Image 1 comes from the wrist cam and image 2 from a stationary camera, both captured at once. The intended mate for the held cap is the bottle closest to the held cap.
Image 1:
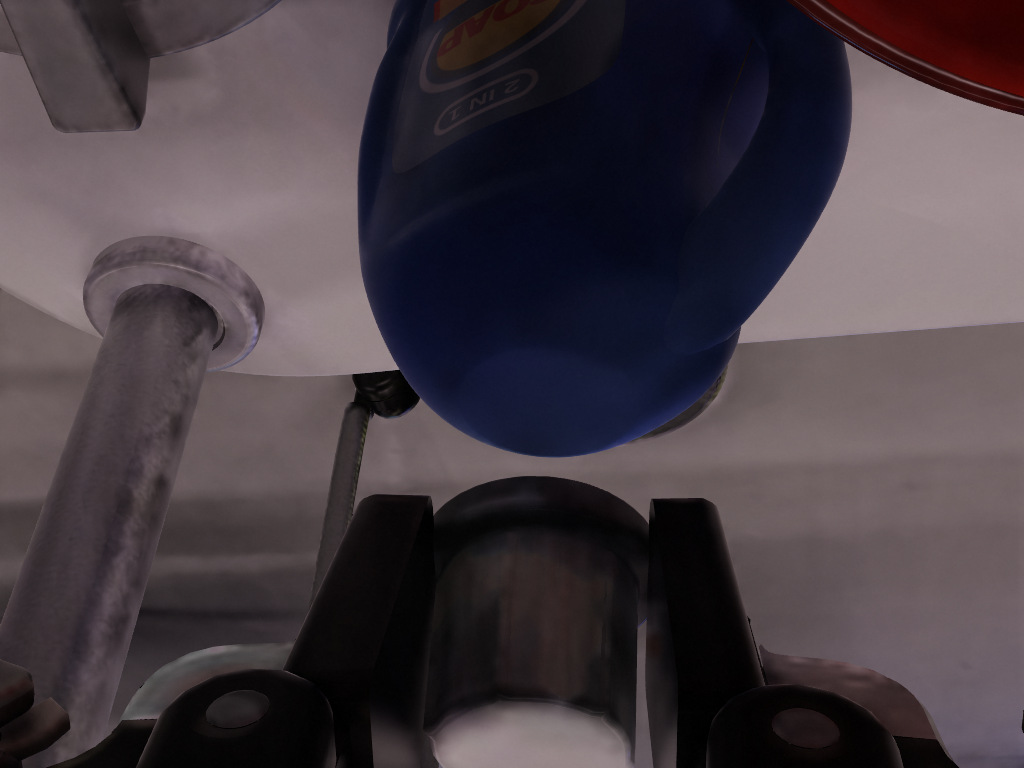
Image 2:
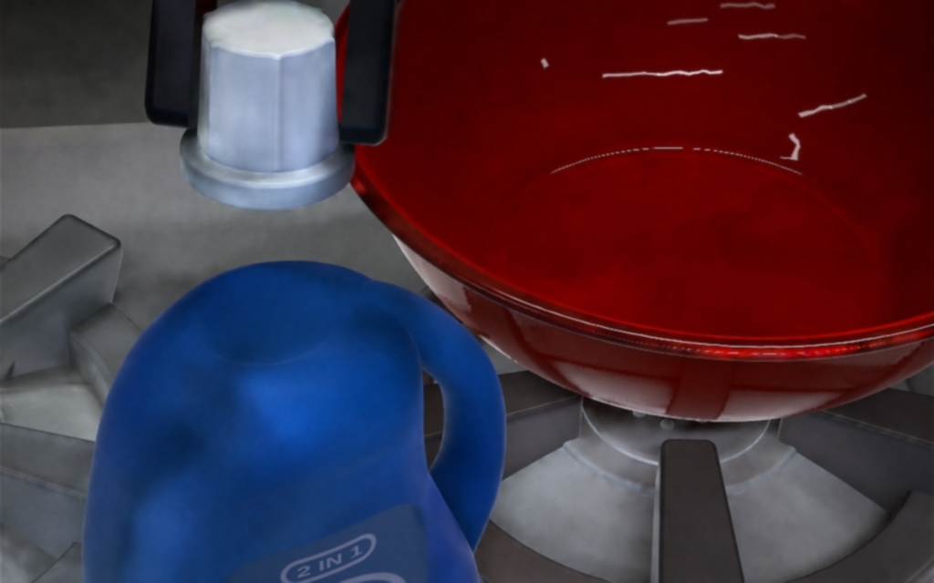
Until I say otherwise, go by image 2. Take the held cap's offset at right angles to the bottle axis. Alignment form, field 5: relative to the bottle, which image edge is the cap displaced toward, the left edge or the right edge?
Right edge
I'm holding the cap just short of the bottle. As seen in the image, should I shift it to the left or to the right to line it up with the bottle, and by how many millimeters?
To the left, 1 mm
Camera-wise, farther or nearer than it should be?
Farther
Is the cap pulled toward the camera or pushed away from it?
pushed
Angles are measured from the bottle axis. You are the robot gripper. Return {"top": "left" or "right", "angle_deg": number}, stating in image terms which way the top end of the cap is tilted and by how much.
{"top": "right", "angle_deg": 3}
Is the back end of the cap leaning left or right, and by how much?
Right, 3°
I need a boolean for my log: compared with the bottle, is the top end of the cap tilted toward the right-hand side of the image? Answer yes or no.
yes
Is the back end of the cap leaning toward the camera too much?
No
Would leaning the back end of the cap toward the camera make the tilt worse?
No
